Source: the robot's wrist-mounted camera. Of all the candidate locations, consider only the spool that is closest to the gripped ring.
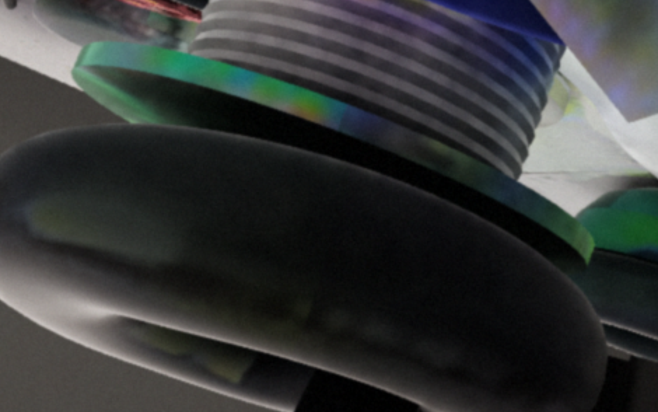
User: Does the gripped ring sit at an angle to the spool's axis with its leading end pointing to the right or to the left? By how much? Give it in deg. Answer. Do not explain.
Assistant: left, 4 deg

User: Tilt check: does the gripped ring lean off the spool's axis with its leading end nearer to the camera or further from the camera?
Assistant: further

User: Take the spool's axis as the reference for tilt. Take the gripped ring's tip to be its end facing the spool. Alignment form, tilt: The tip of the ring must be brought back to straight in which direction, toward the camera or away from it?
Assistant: The tip must be brought back 9° toward the camera.

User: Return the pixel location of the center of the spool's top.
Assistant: [330, 180]

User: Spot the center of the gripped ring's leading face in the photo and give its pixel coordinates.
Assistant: [306, 246]

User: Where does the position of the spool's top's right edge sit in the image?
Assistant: [577, 274]

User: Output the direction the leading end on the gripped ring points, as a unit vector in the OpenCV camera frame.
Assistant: [0.26, -0.93, 0.25]

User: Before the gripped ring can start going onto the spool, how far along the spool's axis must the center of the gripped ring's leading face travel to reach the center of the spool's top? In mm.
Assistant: 9.5 mm

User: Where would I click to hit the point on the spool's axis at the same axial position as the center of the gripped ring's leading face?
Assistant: [306, 245]

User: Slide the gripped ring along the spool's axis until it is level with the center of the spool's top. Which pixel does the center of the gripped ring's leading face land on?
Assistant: [330, 183]
